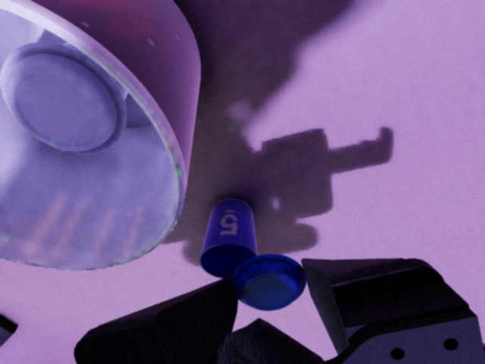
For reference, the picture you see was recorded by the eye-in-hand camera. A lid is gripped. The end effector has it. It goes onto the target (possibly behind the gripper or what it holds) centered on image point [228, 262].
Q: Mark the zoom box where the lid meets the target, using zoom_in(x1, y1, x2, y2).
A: zoom_in(160, 160, 360, 360)
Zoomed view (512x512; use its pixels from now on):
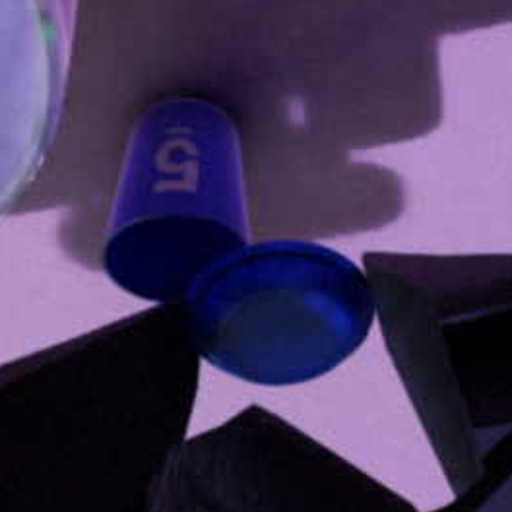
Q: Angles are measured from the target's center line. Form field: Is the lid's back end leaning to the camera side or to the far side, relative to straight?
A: The back end leans 11° to the camera side.
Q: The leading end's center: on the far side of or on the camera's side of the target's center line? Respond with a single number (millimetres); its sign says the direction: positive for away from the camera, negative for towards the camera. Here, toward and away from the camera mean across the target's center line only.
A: 6.5
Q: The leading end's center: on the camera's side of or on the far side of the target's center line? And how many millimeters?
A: Far side, 6.5 mm
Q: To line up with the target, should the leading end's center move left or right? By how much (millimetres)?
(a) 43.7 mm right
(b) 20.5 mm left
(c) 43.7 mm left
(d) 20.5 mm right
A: b
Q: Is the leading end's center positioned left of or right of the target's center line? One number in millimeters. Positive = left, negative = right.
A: -20.5
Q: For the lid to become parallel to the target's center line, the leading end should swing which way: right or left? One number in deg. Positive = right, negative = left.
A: 3
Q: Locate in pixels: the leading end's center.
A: [278, 308]
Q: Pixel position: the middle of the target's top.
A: [176, 262]
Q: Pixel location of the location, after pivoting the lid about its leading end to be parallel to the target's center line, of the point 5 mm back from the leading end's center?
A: [279, 331]
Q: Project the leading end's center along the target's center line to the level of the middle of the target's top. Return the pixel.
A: [277, 282]
